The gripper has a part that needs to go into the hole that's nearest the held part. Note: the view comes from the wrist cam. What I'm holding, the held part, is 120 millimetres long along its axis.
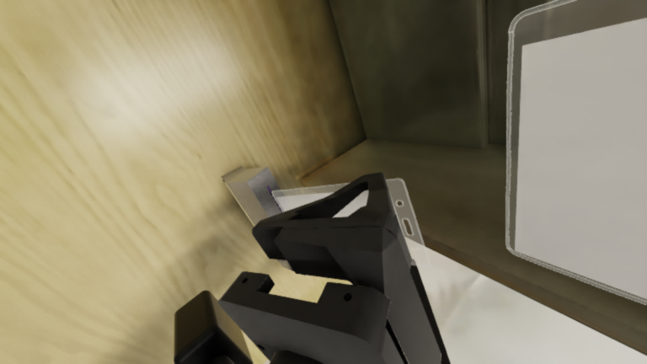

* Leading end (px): (289, 223)
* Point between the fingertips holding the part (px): (390, 221)
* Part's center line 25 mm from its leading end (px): (308, 224)
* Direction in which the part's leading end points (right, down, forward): [-0.78, 0.09, 0.62]
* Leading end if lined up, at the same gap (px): (292, 224)
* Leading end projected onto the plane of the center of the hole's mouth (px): (287, 223)
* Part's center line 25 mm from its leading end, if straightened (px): (306, 226)
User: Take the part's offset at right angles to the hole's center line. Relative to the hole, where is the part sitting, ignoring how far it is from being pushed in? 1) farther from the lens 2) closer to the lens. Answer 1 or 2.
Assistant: 2
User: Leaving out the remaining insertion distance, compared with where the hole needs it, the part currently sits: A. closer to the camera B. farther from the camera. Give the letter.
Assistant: A
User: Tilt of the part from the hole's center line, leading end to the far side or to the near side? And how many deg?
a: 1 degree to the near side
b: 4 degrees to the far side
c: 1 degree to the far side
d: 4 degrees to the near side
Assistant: d
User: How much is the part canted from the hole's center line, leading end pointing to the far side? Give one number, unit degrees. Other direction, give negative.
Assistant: -4
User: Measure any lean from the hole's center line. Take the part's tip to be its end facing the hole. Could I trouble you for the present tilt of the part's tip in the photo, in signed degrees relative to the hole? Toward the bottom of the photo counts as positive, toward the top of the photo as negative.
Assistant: +5°
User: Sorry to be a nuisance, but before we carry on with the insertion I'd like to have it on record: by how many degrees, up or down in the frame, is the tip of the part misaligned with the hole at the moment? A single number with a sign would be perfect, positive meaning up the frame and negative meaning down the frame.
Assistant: -5°
